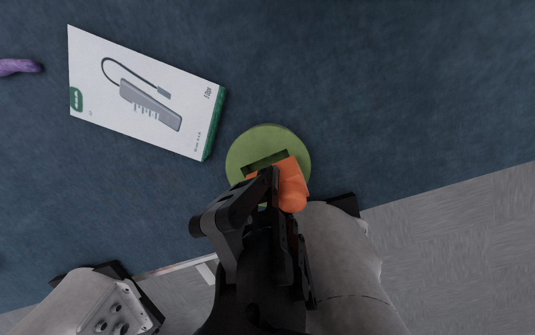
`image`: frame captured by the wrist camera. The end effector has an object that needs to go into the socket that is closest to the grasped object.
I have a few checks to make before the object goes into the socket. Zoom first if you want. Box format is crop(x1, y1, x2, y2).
crop(190, 100, 320, 230)
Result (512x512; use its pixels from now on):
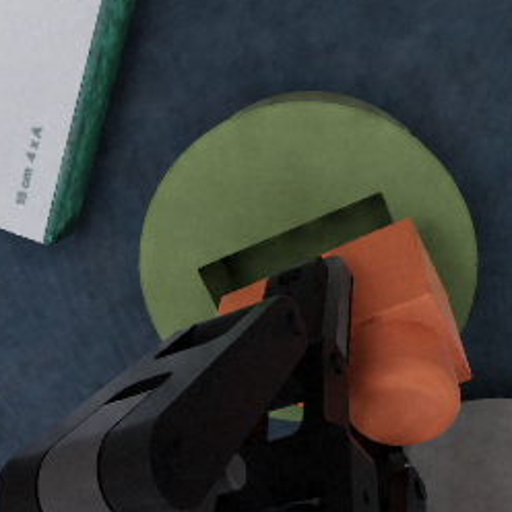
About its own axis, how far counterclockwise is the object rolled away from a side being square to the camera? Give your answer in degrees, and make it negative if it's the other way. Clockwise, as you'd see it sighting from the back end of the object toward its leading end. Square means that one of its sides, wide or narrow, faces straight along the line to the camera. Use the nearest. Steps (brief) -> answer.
Across its leading end, its midline runs from (244, 331) to (429, 256)
Square to the camera, that would run from (231, 300) to (436, 291)
So it's rolled about 24° counterclockwise
=> 24
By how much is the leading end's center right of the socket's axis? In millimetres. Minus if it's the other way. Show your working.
Leading end at (332, 295), socket at (306, 276)
Gap along the axis ≈ 14.2 mm
Pushed straight in, it lands at (332, 280)
Its miss has a component of 25.8 px right
Scale that way ≈ 3.02 px/mm
Offset = 25.8 / 3.02 = 8.5 mm
=> 8.5
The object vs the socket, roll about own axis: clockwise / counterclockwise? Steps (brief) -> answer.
Across its leading end, its midline runs from (244, 331) to (429, 256)
Matched to the socket, that would run from (241, 328) to (431, 260)
So it's rolled about 3° counterclockwise
=> Counterclockwise
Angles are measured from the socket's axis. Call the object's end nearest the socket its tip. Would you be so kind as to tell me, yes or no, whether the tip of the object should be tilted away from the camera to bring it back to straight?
Yes
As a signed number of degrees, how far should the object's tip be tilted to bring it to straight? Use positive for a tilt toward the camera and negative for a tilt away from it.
-14°
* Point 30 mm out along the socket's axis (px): (303, 311)
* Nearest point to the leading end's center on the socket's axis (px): (305, 291)
